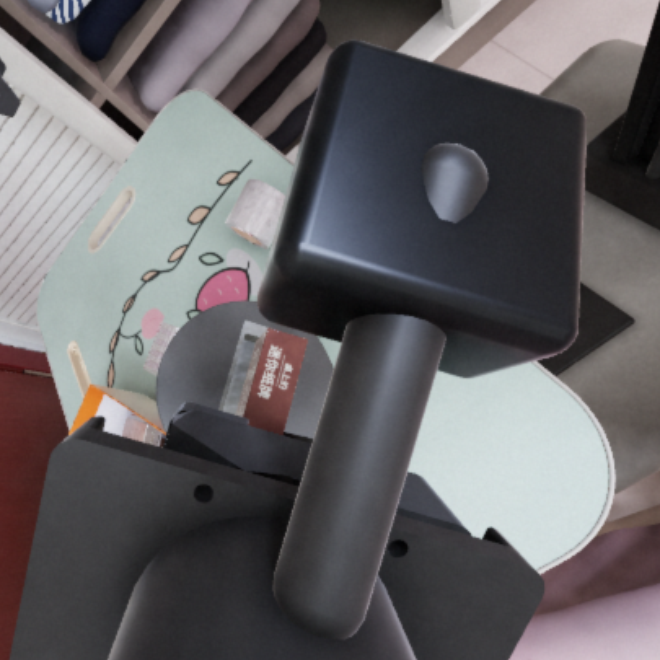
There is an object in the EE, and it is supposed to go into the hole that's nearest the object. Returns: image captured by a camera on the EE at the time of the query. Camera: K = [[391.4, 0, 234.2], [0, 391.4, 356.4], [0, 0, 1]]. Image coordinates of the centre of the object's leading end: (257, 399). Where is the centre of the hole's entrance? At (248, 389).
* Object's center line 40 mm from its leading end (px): (269, 400)
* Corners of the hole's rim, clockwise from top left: (245, 332), (279, 343), (250, 447), (214, 436)
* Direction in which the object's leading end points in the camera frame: [-0.07, 0.10, 0.99]
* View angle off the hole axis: 8 degrees
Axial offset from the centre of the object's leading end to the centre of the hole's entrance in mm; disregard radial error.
Unclear when looking along the axis: about 5 to 30 mm. A look from the side would help.
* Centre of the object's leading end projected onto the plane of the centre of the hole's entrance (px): (251, 400)
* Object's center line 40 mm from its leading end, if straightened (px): (272, 398)
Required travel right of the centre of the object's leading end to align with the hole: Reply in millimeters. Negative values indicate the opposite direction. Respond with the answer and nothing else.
-2.1
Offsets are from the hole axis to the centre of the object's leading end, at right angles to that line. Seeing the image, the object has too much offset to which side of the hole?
The right
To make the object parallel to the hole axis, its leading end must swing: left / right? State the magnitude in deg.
Left, 2 degrees
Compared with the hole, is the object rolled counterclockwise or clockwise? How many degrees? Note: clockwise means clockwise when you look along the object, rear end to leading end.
Counterclockwise, 1 degree
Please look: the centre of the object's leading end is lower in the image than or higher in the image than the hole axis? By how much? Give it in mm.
Lower, 6.7 mm
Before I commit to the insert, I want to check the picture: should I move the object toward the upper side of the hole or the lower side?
Move it toward the upper side in the picture.
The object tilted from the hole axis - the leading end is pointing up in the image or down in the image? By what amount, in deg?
Up, 1 degree
